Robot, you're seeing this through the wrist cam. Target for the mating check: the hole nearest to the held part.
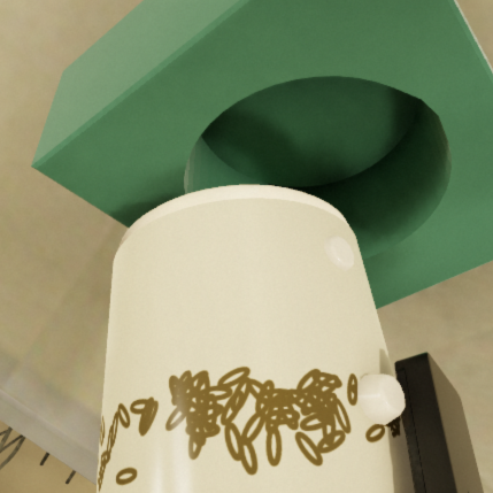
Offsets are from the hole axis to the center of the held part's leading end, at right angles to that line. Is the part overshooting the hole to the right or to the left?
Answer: left
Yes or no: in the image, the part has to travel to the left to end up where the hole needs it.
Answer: No
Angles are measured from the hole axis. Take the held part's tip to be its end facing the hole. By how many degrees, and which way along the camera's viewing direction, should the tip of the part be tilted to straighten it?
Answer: 10° away from the camera
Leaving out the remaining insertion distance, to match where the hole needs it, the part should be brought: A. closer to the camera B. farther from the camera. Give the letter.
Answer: A
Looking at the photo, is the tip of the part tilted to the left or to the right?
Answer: To the left.
